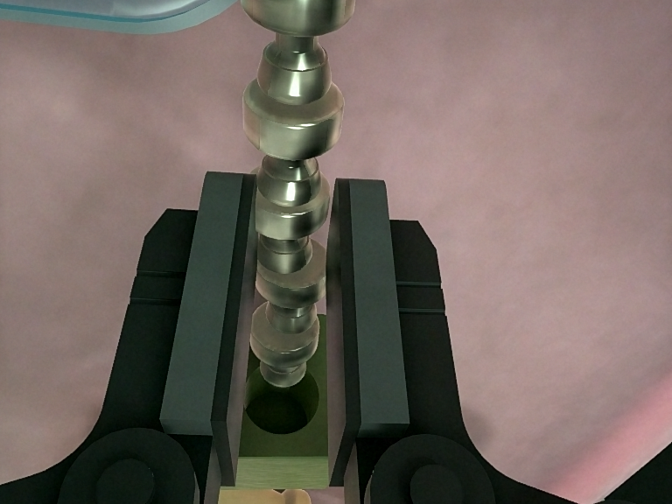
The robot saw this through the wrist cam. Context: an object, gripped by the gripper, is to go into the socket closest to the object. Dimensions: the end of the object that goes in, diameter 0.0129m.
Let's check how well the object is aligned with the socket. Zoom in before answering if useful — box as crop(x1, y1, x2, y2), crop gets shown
crop(120, 150, 470, 500)
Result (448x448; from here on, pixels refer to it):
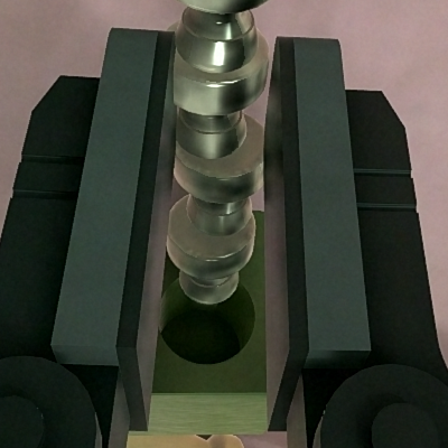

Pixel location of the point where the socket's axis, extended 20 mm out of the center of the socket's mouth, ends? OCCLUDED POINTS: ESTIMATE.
[216, 274]

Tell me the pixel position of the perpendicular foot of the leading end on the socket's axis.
[209, 305]

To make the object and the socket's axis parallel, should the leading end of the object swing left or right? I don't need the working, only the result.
left

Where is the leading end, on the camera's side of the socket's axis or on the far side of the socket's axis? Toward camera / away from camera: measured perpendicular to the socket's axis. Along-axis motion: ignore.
far side

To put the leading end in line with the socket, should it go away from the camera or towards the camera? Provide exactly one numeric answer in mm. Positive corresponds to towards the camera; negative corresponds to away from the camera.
4

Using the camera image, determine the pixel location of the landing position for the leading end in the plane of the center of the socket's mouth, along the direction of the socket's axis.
[206, 293]

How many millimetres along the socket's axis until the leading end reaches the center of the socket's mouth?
5 mm

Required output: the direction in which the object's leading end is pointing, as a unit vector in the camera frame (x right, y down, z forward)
[-0.09, 0.68, 0.73]

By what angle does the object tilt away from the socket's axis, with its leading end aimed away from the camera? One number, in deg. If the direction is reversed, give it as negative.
-12.5

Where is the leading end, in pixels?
[209, 283]
